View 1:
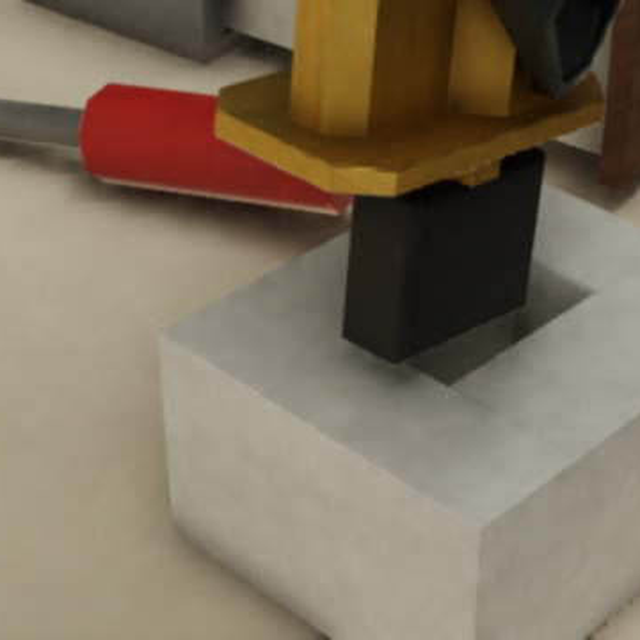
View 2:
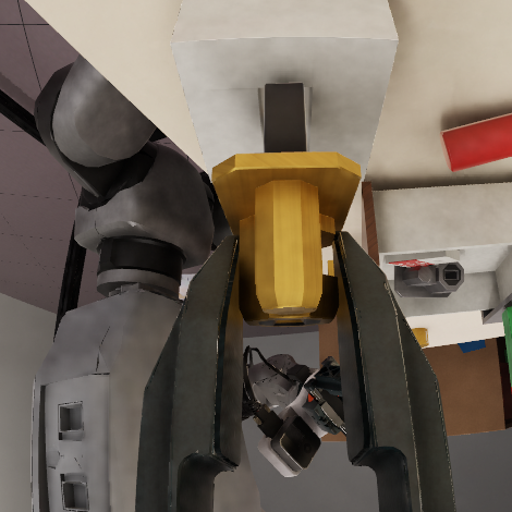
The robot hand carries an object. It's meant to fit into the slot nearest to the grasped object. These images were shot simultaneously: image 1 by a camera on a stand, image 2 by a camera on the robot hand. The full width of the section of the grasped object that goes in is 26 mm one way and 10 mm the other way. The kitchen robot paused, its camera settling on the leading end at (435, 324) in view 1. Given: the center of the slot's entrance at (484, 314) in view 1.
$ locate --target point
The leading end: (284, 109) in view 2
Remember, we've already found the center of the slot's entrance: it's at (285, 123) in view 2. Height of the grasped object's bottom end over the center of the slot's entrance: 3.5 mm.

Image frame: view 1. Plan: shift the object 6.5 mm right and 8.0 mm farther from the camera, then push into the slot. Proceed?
Not yet. Swing the object's rear end 4° left and 6° closer to the camera, pivoting on its leading end. Then make that move, and slide it straight in.
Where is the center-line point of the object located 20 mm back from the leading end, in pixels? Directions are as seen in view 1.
(450, 183)
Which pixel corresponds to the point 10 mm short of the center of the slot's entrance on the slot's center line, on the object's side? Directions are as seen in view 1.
(488, 250)
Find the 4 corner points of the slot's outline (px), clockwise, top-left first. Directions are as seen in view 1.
(368, 339), (516, 251), (595, 289), (448, 384)
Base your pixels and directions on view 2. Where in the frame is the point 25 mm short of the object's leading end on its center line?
(286, 192)
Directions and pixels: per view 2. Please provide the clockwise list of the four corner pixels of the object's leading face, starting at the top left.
(263, 80), (304, 80), (301, 133), (268, 134)
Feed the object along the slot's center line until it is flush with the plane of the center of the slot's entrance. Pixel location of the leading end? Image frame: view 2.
(284, 100)
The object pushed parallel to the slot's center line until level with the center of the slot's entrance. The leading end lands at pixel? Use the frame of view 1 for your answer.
(434, 346)
